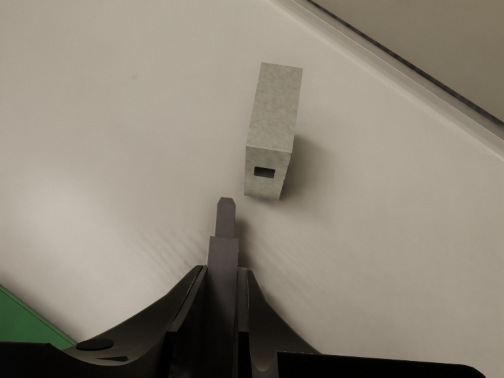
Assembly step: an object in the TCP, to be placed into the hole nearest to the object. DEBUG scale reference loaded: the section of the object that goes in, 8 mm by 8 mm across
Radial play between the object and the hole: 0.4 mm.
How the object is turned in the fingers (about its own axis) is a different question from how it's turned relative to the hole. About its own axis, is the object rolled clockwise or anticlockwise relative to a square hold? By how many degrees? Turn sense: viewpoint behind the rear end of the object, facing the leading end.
8° clockwise
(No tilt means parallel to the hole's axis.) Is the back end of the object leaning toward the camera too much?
Yes
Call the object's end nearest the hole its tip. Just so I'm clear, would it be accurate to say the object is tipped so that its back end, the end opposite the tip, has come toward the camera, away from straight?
Yes
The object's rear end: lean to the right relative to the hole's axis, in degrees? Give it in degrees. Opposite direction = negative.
+7
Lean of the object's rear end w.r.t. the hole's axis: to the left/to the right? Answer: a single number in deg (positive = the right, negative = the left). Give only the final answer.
+7
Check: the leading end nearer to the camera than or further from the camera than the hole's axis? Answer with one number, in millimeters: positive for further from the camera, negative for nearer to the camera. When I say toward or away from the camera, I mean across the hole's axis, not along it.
+13.0
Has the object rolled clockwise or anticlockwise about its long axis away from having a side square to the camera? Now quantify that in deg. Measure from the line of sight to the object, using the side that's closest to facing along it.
5° clockwise
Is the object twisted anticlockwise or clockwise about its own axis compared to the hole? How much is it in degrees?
8° clockwise
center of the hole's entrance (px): (264, 172)
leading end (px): (226, 199)
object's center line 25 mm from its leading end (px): (222, 253)
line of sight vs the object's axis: 63°
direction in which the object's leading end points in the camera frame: [0.03, -0.88, 0.48]
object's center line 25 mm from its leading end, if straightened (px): (215, 254)
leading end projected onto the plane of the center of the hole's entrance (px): (230, 179)
